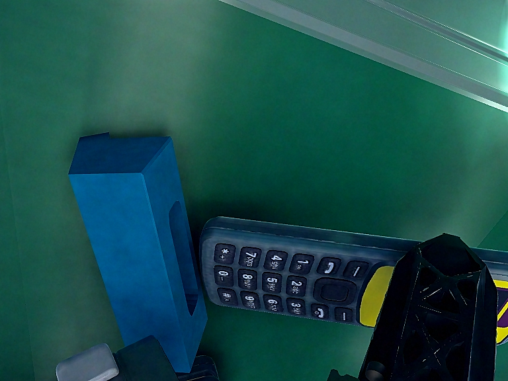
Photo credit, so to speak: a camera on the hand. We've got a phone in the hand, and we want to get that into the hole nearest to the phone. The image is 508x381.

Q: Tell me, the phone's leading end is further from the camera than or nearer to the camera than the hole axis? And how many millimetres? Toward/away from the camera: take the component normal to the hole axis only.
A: 11.6 mm further
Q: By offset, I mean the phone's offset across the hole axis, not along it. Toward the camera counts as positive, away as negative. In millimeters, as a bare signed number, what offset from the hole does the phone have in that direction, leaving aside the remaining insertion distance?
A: -11.6
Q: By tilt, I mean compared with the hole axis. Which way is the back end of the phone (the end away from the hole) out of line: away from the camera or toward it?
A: Away from the camera
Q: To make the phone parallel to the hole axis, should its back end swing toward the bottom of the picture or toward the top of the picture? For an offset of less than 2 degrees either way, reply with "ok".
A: Up
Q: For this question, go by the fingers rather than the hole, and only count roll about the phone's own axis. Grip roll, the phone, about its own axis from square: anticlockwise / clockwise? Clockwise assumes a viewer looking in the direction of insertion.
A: Anticlockwise
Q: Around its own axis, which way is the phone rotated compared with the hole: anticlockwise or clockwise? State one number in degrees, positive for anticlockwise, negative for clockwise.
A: 15
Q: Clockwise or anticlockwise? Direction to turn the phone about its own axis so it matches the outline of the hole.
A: Clockwise
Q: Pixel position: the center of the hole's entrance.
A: (185, 259)
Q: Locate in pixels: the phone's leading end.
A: (202, 261)
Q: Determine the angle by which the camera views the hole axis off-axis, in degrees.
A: 71
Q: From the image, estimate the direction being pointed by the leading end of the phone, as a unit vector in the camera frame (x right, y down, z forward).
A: [-0.99, -0.11, 0.12]
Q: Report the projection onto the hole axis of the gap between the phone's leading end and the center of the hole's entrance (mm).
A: 3.2
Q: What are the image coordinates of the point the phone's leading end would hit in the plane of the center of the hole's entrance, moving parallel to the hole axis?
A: (194, 261)
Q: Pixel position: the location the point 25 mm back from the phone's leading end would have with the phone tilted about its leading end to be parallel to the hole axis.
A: (263, 262)
